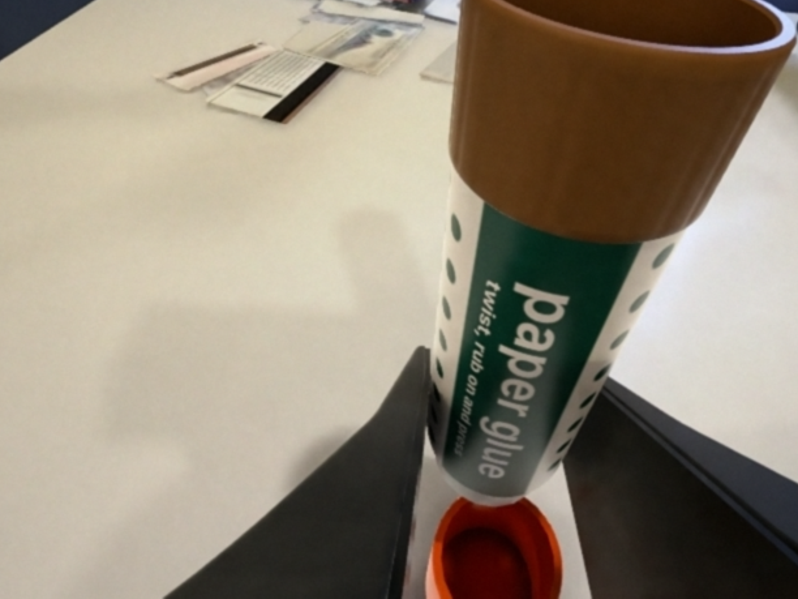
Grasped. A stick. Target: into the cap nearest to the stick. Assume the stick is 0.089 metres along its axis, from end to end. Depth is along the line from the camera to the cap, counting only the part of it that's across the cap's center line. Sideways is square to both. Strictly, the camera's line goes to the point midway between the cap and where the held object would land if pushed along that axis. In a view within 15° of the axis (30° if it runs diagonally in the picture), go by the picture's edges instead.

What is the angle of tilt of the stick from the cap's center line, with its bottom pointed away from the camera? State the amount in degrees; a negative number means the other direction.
0
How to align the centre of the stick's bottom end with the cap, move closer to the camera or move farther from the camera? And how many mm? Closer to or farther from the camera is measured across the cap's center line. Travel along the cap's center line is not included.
Closer, 11 mm
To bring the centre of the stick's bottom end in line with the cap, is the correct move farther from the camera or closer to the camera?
Closer
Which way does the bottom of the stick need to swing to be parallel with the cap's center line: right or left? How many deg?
Left, 1°
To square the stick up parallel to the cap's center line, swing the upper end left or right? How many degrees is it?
Right, 1°
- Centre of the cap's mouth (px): [498, 556]
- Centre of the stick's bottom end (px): [489, 445]
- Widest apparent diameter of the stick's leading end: 116 px
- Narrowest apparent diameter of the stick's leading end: 106 px
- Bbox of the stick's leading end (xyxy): [434, 393, 544, 506]
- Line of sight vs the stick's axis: 26°
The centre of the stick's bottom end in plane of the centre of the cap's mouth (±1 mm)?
No
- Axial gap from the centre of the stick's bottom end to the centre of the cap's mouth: 21 mm
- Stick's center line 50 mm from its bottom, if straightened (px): [543, 289]
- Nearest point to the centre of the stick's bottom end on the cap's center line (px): [516, 524]
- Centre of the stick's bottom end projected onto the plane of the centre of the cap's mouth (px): [476, 483]
